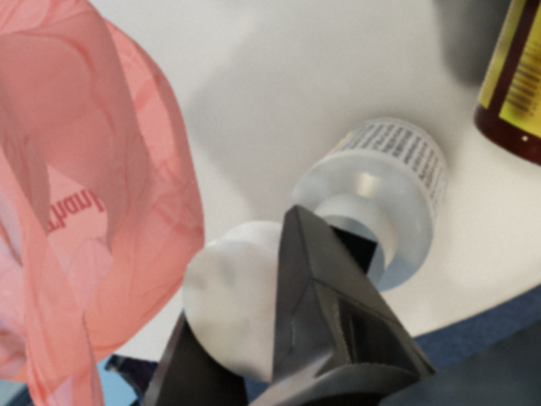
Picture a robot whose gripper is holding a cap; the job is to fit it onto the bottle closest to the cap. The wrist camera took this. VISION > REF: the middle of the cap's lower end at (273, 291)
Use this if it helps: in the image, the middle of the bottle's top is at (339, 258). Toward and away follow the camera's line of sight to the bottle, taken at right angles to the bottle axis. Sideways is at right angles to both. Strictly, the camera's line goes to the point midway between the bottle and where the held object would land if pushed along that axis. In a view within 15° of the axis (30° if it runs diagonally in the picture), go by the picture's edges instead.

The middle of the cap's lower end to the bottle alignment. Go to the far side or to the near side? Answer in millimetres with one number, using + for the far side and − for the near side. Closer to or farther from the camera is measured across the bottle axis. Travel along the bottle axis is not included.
5
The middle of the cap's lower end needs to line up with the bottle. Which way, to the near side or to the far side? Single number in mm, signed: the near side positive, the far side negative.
-5
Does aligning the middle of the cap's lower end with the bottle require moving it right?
Yes
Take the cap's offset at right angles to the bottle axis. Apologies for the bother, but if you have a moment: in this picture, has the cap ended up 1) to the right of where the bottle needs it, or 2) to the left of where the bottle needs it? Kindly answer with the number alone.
2
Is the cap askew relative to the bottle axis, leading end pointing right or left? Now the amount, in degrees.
6 degrees right
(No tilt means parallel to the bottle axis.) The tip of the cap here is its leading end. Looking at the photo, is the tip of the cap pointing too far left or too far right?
It's pointing too far right.
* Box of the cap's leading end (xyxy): [210, 220, 342, 355]
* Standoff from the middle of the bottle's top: 42 mm
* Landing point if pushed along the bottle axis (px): (320, 228)
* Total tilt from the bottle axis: 7 degrees
